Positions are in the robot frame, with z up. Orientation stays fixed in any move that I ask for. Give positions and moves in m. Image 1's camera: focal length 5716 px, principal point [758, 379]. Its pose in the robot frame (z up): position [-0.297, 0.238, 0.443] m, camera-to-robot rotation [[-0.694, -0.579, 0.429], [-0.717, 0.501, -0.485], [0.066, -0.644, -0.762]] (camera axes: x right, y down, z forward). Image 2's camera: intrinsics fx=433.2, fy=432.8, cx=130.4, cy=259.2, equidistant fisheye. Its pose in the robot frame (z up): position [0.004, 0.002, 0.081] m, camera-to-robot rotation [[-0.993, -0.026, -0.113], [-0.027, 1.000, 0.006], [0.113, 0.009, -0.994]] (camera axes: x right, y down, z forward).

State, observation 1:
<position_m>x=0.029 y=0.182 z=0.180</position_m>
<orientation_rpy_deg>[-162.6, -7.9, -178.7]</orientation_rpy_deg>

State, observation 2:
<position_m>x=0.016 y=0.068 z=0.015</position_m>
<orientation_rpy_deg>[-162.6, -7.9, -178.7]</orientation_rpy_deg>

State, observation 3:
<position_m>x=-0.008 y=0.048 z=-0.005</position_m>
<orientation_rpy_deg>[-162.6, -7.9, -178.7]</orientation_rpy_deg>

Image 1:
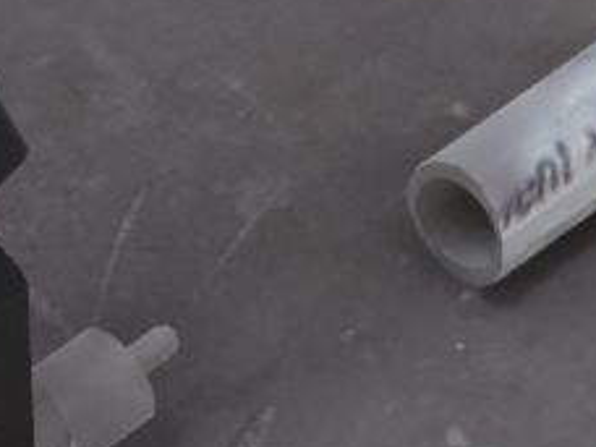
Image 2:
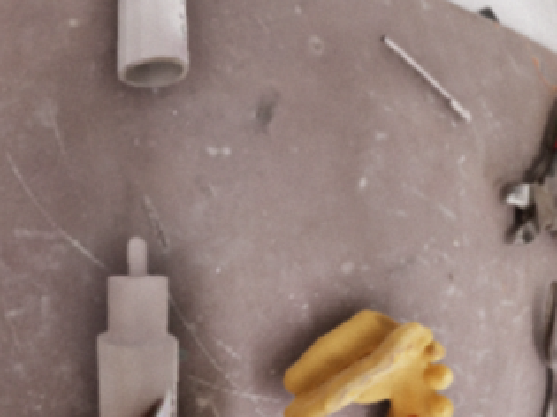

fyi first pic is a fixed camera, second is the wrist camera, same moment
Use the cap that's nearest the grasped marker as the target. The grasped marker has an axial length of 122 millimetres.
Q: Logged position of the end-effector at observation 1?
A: x=0.029 y=0.182 z=0.180

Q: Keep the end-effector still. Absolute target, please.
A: x=-0.008 y=0.048 z=-0.005
